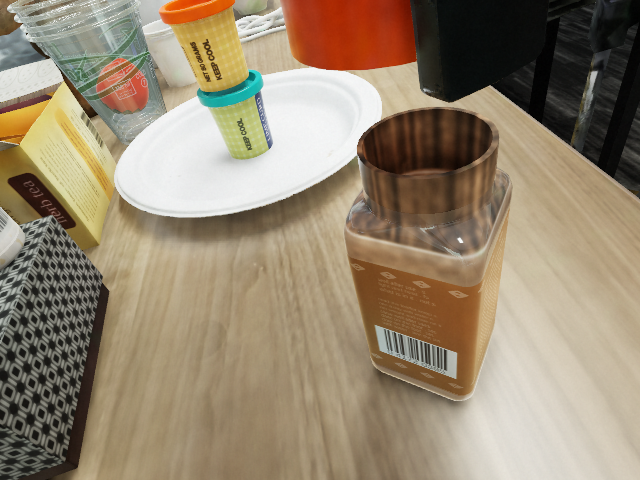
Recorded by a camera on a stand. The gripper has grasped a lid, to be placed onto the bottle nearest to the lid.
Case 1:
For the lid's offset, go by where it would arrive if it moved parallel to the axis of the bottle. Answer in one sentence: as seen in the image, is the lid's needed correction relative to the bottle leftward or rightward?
Its needed correction is rightward.

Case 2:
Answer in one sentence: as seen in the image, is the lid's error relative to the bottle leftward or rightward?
Its error is leftward.

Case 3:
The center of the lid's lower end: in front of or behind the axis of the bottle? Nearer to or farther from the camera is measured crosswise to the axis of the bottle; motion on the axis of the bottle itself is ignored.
In front

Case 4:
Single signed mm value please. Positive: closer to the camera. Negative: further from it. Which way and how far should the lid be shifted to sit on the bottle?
-4.1

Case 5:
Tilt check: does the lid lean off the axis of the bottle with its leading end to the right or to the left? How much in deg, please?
0.3 degrees right

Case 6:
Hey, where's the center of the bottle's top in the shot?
[424, 138]

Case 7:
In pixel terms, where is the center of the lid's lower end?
[390, 28]

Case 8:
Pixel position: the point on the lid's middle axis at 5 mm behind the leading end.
[388, 3]

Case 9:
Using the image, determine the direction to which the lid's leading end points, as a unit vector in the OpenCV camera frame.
[0.20, 0.72, 0.66]

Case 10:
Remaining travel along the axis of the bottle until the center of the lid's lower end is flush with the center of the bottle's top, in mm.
30.4 mm

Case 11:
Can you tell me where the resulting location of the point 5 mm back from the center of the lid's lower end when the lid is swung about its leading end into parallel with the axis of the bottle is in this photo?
[388, 3]

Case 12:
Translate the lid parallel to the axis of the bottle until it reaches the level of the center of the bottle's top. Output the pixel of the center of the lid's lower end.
[399, 149]
